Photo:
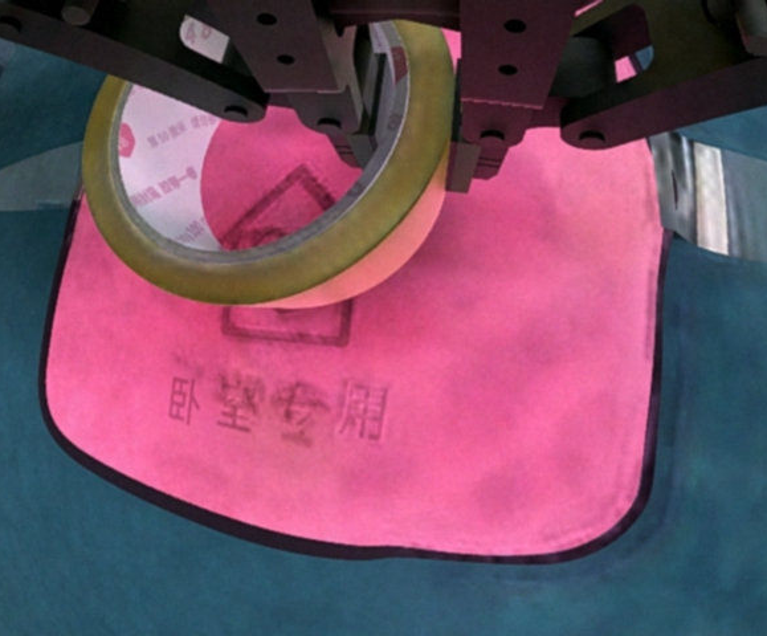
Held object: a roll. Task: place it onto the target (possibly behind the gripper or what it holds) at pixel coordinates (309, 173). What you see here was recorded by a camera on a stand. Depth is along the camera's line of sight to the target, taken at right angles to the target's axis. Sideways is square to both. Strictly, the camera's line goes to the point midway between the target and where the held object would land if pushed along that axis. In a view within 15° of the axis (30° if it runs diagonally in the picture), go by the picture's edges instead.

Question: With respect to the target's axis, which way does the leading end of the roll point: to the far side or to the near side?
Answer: far side
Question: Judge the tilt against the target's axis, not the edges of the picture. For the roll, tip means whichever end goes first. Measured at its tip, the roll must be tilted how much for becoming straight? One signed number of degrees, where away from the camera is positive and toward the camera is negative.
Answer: -9°
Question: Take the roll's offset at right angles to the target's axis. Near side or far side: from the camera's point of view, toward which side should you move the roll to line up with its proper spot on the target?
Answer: Far side
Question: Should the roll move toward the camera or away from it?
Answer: away
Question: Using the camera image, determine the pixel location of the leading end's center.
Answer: [295, 165]
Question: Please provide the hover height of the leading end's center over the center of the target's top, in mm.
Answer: 29.5 mm
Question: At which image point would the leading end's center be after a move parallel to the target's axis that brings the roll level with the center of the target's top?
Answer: [321, 199]
